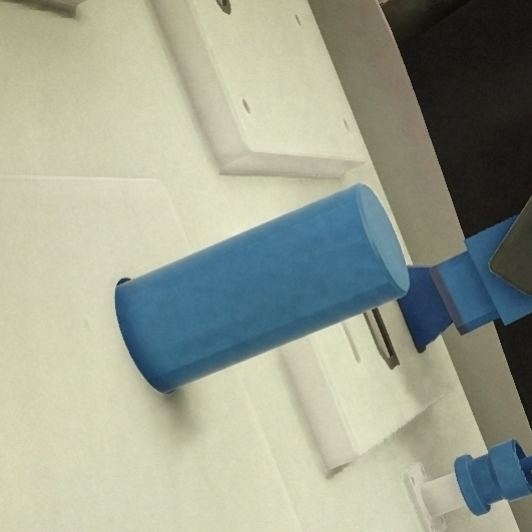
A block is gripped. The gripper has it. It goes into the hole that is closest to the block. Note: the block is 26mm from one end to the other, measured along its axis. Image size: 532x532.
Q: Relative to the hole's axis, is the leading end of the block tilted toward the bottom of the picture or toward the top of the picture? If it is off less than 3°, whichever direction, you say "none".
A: Down
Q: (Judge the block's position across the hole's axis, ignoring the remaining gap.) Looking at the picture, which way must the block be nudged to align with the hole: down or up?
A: Up
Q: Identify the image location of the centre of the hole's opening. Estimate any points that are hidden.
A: (374, 320)
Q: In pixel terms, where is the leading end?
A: (445, 302)
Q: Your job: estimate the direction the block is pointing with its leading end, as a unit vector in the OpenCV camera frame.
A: [-0.88, 0.44, 0.16]
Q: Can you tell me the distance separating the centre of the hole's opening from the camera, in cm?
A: 35.8 cm
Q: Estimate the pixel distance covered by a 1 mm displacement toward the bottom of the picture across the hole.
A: 4.3
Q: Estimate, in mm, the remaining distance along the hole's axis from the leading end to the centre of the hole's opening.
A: 17.1 mm
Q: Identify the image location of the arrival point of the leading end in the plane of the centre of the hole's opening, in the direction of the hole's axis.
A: (377, 329)
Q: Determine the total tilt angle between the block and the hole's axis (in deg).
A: 6
